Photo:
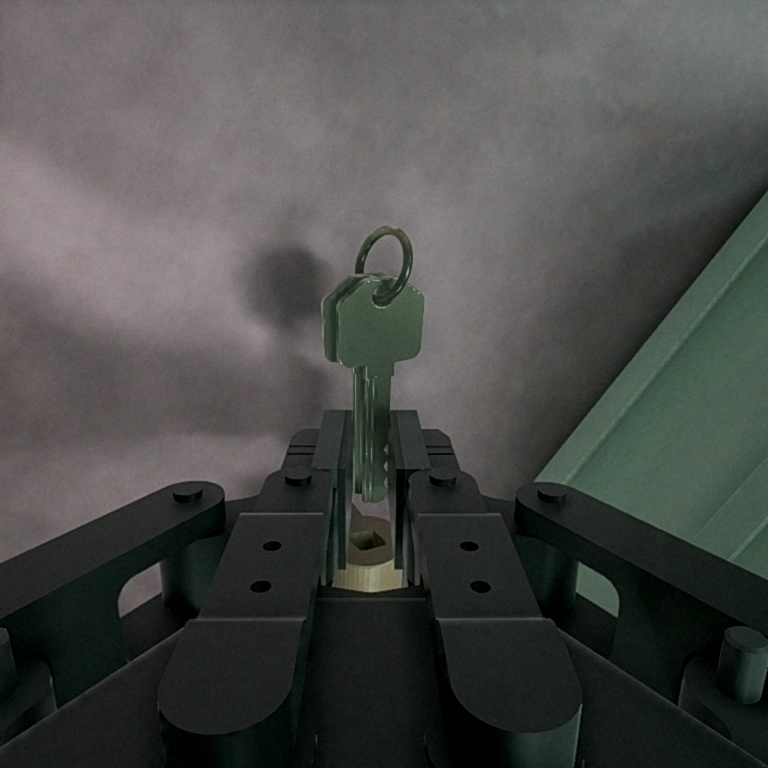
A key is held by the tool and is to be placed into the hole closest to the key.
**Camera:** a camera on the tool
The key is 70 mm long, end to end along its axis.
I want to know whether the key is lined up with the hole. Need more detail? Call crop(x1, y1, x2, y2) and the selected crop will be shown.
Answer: crop(280, 340, 490, 550)
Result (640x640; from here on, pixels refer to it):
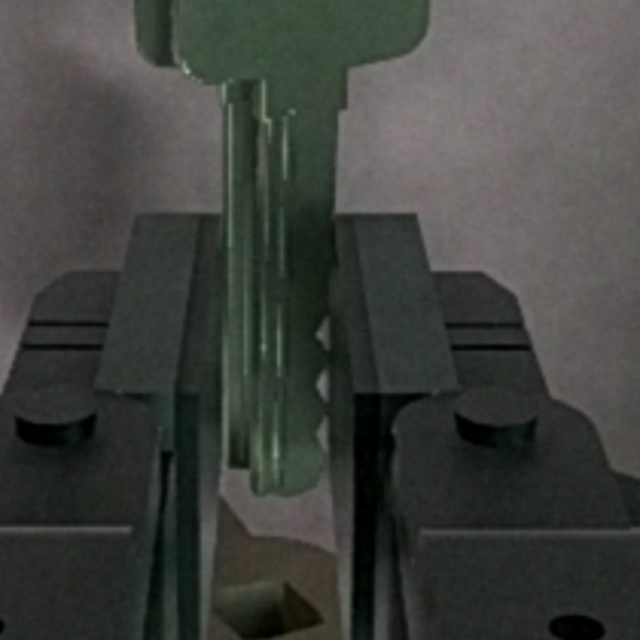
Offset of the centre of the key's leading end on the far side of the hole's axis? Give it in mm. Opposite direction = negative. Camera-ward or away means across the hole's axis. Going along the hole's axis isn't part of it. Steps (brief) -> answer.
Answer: Leading end at (269, 479), hole at (262, 608)
Gap along the axis ≈ 6.9 mm
Pushed straight in, it lands at (267, 543)
Its miss has a component of 64.9 px to the far side
Scale that way ≈ 7.76 px/mm
Offset = 64.9 / 7.76 = 8.4 mm
Answer: 8.4
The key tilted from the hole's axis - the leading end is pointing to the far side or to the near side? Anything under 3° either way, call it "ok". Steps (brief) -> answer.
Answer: Leading end at (269, 479)
30 mm back along its center line: (276, 173)
If it were straight, that would be at (281, 170)
The difference has a component of 2.4 px to the near side
At about 6.14 px/mm, that's 2.4 / 6.14 = 0.4 mm
Its tail end leans asin(0.4 / 30) = 1° that way, so its leading end points to the far side
Answer: ok
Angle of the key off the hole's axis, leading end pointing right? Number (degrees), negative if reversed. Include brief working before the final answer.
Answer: Leading end at (269, 479)
30 mm back along its center line: (276, 173)
If it were straight, that would be at (281, 170)
The difference has a component of 5.6 px left
At about 12.79 px/mm, that's 5.6 / 12.79 = 0.4 mm
Its tail end leans asin(0.4 / 30) = 1° that way, so its leading end points right
Answer: 1
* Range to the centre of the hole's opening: 17.0 cm
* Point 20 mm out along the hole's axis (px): (270, 410)
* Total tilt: 1°
